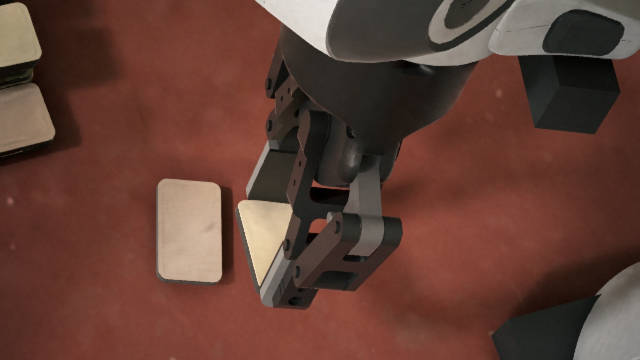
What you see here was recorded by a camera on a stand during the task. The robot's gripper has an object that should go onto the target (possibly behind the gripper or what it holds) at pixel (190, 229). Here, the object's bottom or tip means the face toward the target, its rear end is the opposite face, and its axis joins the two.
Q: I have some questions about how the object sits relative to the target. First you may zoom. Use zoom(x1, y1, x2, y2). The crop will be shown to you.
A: zoom(110, 60, 410, 360)
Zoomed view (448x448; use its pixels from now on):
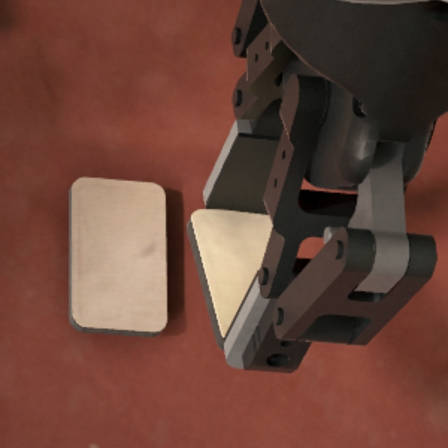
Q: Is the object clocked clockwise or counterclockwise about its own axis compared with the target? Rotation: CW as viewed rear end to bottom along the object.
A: Counterclockwise
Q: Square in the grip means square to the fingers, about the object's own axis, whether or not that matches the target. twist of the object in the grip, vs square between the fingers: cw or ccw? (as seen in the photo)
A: ccw
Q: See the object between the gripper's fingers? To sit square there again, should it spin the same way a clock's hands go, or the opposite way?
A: It should spin the same way as a clock's hands, by 6°.
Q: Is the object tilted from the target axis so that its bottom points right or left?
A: Left
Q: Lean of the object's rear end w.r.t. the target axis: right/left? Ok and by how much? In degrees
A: 5° right
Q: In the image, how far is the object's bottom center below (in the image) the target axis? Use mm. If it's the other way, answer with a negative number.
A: 19.9
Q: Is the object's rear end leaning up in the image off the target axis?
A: Yes
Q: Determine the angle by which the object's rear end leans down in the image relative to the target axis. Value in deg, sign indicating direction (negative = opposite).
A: -16
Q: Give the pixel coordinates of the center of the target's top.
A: (119, 253)
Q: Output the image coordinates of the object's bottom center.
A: (247, 286)
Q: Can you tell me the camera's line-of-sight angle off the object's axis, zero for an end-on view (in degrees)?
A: 42
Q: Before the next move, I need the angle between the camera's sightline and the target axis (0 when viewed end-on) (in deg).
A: 25
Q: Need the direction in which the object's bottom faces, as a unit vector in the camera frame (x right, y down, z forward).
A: [-0.34, 0.61, 0.72]
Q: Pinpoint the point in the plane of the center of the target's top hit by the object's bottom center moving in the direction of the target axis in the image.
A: (217, 326)
